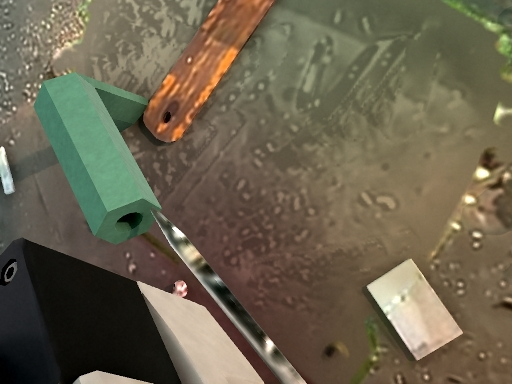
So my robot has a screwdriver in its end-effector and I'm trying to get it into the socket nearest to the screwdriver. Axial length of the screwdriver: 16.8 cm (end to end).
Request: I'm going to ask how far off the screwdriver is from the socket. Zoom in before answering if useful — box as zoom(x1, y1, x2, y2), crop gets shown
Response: zoom(90, 160, 220, 290)
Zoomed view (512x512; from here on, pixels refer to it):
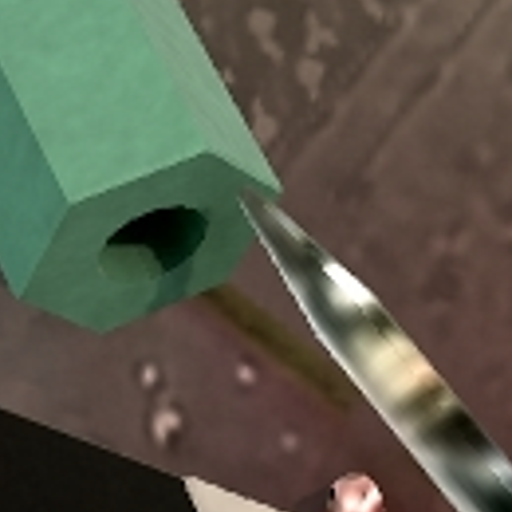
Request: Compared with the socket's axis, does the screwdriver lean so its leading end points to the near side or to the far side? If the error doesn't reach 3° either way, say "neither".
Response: Near side
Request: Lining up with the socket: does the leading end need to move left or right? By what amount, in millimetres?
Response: Left, 8.4 mm
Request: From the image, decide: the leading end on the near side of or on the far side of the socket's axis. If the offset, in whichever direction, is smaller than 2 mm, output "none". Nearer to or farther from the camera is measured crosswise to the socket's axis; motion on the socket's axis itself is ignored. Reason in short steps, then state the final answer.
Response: Leading end at (244, 191), socket at (152, 245)
Gap along the axis ≈ 2.8 mm
Pushed straight in, it lands at (230, 165)
Its miss has a component of 35.1 px to the near side
Scale that way ≈ 6.69 px/mm
Offset = 35.1 / 6.69 = 5.2 mm
So: Near side
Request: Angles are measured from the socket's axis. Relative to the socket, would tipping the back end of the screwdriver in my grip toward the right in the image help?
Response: No
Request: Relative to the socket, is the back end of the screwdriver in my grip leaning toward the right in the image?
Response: Yes
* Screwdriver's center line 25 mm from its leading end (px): (432, 422)
